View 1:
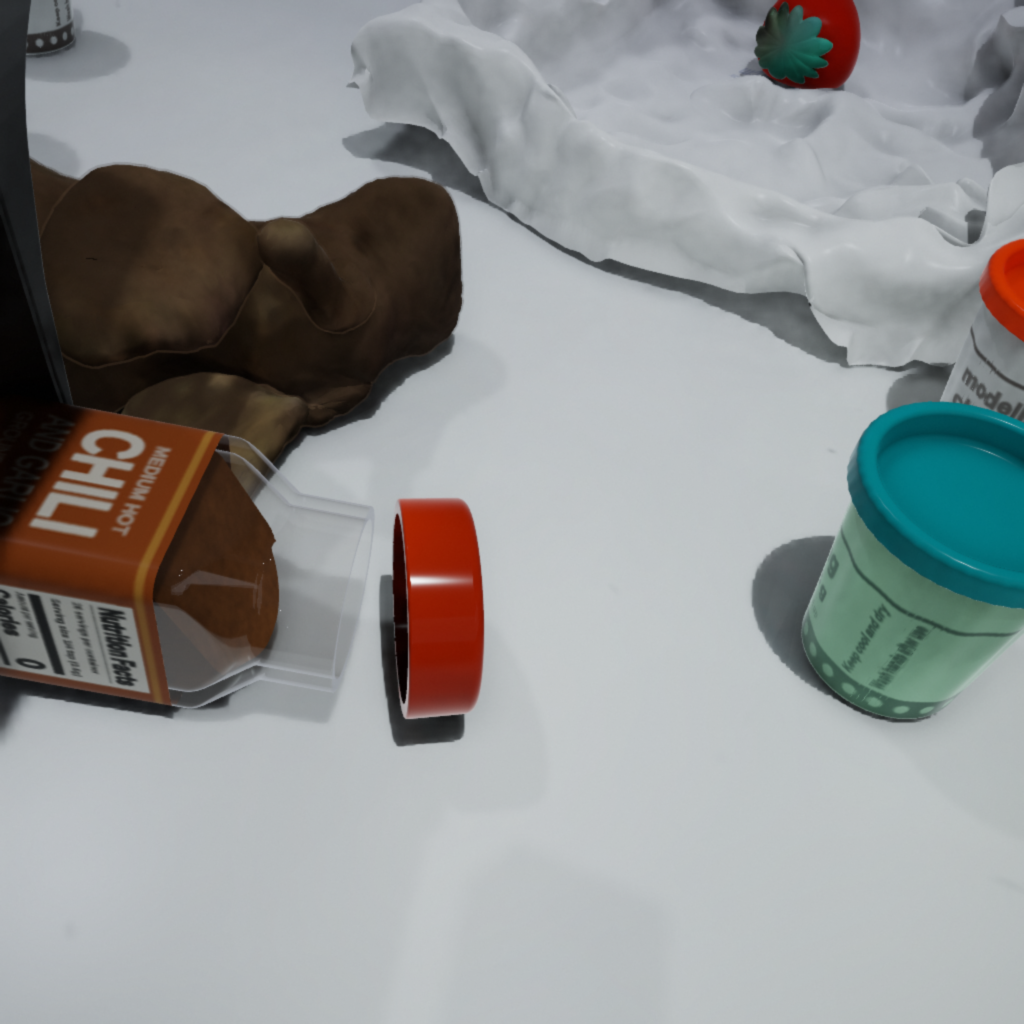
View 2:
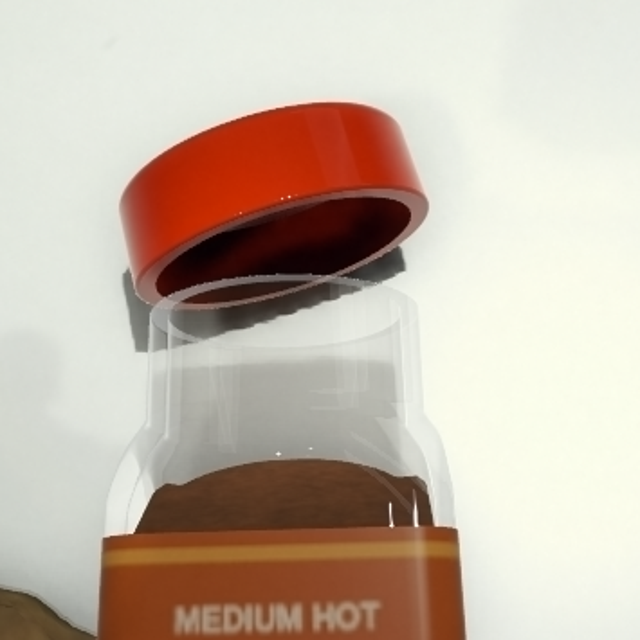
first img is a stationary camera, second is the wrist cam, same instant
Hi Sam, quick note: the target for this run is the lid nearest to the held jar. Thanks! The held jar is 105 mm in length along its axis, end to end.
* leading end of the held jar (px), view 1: (355,598)
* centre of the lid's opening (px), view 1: (400,607)
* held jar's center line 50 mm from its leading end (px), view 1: (105,553)
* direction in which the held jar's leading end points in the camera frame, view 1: [0.98, 0.18, 0.04]
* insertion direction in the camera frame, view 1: [0.98, -0.03, 0.18]
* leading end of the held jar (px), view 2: (284,314)
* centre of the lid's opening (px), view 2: (284,252)
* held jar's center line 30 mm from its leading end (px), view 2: (287,541)
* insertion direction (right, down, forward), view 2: [-0.27, -0.87, 0.42]
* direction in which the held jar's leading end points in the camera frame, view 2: [-0.02, -0.89, 0.46]
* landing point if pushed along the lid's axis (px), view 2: (268,256)
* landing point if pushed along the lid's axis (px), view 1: (400,596)
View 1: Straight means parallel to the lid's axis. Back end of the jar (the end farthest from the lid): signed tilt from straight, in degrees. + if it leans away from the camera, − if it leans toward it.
7°
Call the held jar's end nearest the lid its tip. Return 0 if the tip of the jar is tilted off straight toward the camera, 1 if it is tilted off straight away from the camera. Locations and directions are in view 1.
0
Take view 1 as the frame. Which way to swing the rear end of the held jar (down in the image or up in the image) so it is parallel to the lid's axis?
down
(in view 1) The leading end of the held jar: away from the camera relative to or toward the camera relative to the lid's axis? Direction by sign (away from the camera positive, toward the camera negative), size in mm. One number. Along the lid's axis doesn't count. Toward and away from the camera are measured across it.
1
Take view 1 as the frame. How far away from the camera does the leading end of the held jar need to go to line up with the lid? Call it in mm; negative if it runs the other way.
-1
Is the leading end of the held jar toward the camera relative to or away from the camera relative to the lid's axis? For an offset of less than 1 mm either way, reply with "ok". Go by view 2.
ok
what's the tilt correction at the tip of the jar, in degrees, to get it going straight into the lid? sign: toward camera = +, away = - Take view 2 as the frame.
+3°
